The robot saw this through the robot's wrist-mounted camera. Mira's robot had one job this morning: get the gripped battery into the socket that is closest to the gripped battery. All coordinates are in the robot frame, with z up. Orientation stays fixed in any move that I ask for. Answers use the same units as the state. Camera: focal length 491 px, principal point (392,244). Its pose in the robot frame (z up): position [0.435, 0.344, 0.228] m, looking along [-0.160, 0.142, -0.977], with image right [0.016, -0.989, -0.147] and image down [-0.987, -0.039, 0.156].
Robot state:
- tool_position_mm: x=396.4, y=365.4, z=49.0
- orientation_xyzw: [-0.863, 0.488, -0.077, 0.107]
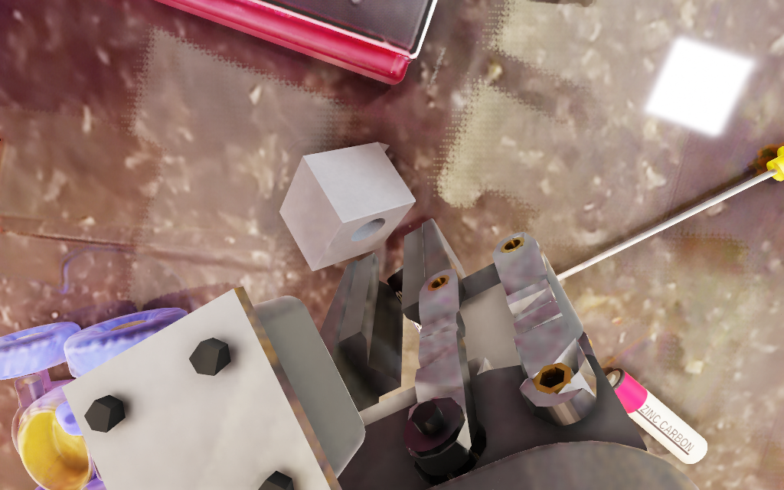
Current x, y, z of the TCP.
x=396.4, y=365.4, z=49.0
